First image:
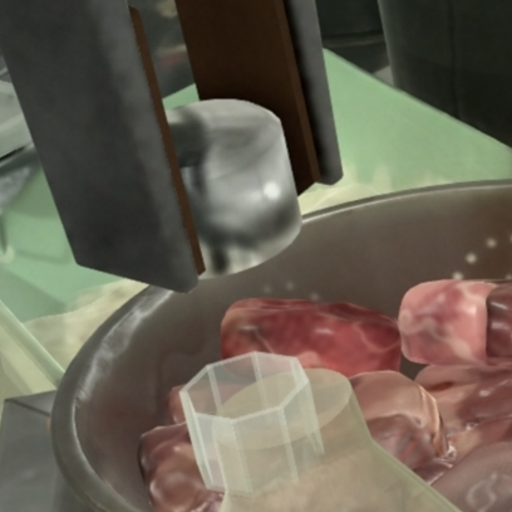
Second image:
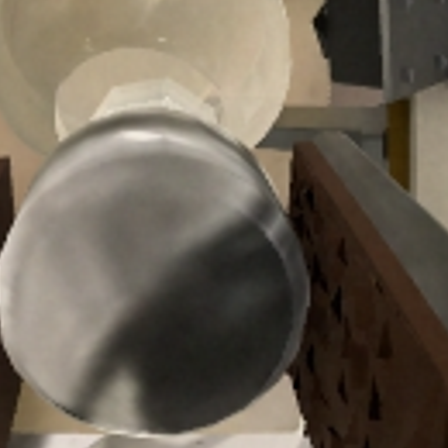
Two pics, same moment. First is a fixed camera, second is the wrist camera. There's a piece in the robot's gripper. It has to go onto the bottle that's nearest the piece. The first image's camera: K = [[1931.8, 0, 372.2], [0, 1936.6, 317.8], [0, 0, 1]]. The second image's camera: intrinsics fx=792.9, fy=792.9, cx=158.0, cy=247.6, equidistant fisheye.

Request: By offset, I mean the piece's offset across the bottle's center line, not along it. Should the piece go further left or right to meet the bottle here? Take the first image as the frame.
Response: left
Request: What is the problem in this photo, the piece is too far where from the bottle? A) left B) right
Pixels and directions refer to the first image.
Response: B
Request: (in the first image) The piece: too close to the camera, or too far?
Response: Too close
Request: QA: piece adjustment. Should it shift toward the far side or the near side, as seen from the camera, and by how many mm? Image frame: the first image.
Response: Far side, 2.9 mm
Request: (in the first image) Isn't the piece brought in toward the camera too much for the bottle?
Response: Yes
